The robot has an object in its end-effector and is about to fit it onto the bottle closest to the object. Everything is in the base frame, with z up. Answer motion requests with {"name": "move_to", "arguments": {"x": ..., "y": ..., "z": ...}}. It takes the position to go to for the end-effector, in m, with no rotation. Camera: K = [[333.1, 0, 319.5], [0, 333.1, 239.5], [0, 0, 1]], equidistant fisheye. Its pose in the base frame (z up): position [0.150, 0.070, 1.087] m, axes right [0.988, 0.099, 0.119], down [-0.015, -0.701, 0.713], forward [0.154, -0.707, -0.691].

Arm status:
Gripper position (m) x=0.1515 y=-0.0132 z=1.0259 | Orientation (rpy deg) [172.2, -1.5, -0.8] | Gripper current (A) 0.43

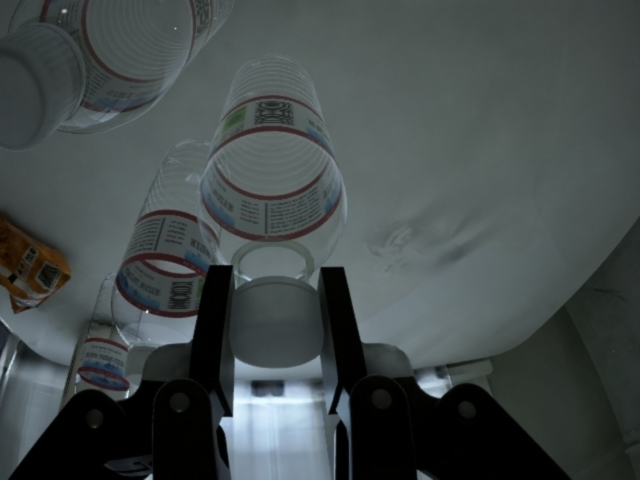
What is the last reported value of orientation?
[172.2, -1.5, -0.8]
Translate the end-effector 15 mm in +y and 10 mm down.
{"name": "move_to", "arguments": {"x": 0.1515, "y": 0.0018, "z": 1.0159}}
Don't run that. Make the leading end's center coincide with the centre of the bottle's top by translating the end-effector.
{"name": "move_to", "arguments": {"x": 0.1512, "y": -0.0183, "z": 1.0069}}
